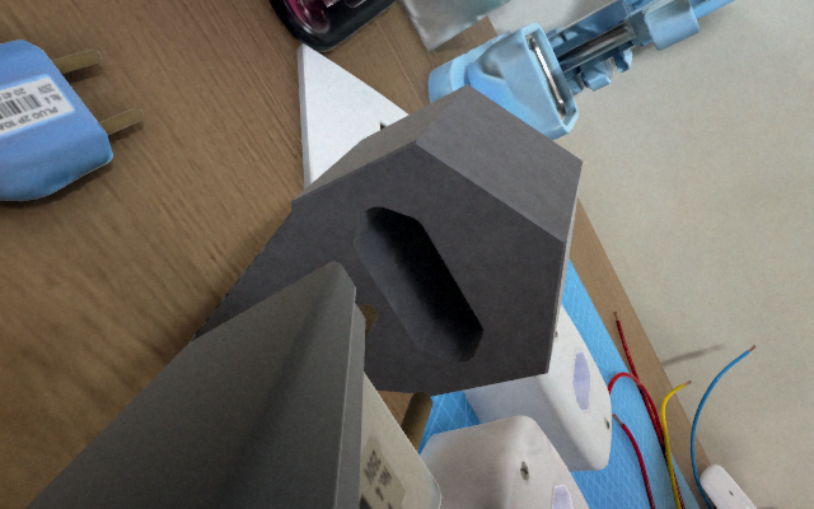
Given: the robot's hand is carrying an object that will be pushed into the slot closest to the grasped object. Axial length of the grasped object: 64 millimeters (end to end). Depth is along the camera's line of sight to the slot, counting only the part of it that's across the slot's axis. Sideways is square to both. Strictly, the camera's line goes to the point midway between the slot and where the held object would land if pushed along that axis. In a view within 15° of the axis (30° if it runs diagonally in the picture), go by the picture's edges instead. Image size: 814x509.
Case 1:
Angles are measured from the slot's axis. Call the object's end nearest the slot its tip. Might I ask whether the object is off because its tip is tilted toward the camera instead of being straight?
No

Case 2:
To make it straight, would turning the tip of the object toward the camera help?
Yes

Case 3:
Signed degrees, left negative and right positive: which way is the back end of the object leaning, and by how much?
+2°

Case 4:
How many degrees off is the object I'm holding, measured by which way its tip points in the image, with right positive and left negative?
-2°

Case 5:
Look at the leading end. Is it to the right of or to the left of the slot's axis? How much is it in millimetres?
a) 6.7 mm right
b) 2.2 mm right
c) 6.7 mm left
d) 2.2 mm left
b

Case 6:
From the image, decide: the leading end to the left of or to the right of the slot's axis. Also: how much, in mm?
right, 2.2 mm
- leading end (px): x=397, y=354
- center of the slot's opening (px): x=418, y=289
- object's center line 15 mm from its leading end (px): x=371, y=411
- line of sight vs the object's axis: 38°

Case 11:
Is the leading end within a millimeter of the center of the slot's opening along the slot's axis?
no
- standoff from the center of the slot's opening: 18.5 mm
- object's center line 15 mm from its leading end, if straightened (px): x=363, y=417
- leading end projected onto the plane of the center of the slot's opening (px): x=428, y=294
